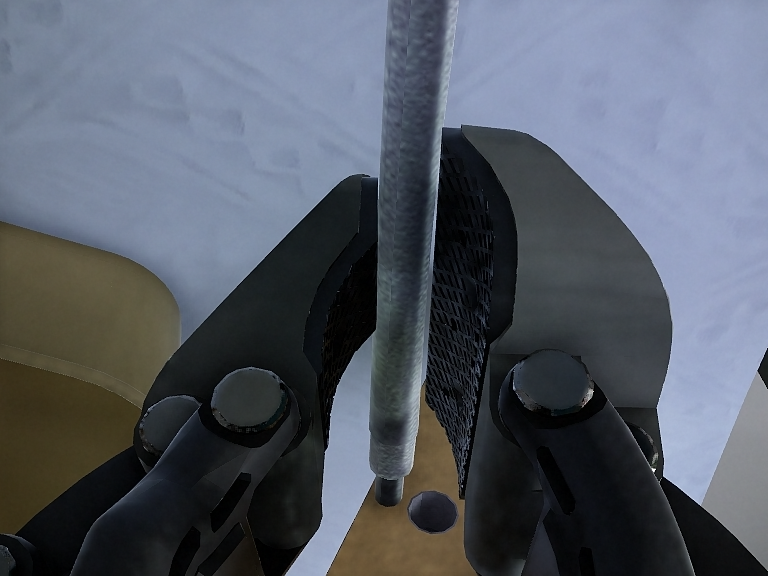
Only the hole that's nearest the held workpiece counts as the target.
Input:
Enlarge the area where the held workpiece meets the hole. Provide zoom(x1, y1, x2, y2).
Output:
zoom(270, 316, 530, 576)
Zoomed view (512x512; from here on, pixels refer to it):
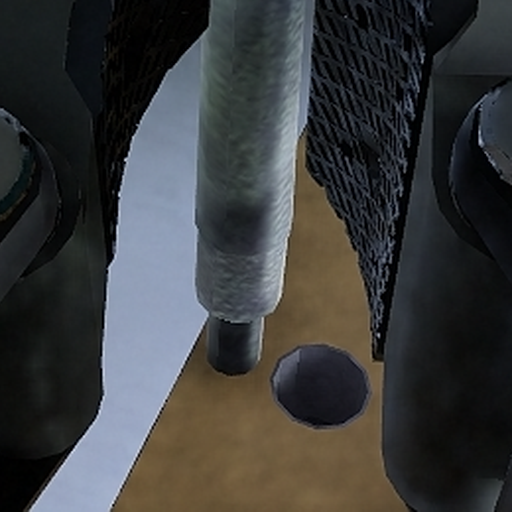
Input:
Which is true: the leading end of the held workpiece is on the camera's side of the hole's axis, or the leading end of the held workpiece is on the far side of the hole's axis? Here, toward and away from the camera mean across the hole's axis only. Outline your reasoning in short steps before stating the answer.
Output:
Leading end at [232, 354], hole at [320, 385]
Gap along the axis ≈ 1.9 mm
Pushed straight in, it lands at [231, 364]
Its miss has a component of 6.8 px away from the camera
Scale that way ≈ 7.63 px/mm
Offset = 6.8 / 7.63 = 0.9 mm
Answer: Far side
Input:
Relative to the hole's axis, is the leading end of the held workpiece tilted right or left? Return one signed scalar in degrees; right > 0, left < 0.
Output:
1
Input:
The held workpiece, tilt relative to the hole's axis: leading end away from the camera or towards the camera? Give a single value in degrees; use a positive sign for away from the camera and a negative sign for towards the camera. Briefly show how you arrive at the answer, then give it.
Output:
If it were straight, the held workpiece would be seen about 37° from end-on
It's seen about 39° from end-on
Its tail end leans 39 - 37 = 2° away from the camera, so its leading end points towards the camera
Answer: -2
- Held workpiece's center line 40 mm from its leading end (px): [254, 76]
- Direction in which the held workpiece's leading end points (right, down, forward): [-0.05, 0.81, 0.59]
